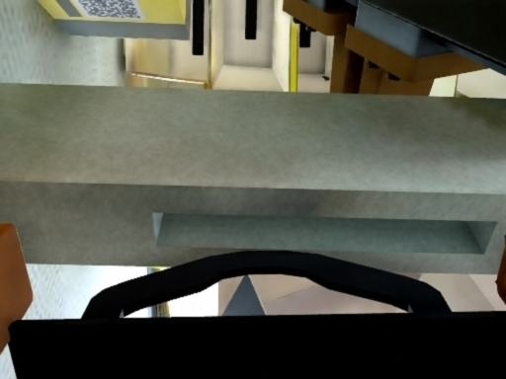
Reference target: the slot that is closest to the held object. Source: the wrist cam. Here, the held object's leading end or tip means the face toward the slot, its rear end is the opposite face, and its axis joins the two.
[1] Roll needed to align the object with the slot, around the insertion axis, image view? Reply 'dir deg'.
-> cw 3

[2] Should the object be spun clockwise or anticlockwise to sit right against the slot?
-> clockwise

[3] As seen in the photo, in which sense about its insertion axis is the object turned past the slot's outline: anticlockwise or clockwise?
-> anticlockwise

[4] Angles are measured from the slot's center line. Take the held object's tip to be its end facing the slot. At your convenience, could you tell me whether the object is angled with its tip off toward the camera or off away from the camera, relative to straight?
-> Away

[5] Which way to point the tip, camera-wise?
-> Toward the camera.

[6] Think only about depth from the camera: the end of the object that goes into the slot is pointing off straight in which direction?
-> Away from the camera

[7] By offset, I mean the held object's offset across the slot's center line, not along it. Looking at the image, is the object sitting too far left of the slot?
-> Yes

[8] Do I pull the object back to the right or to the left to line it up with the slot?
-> right

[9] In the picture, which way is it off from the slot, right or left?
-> left

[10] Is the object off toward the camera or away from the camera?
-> away from the camera

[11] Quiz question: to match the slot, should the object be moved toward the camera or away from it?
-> Toward it
